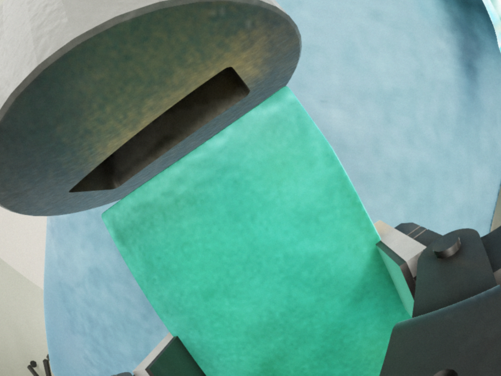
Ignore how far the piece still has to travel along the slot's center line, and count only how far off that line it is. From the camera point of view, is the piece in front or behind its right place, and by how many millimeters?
In front, 5.2 mm

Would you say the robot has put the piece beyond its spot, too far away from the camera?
No

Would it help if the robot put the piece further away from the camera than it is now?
Yes

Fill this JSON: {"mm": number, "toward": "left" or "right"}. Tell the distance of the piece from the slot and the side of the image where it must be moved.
{"mm": 9.0, "toward": "left"}

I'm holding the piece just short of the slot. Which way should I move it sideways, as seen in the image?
Left.

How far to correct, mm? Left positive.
9.0 mm
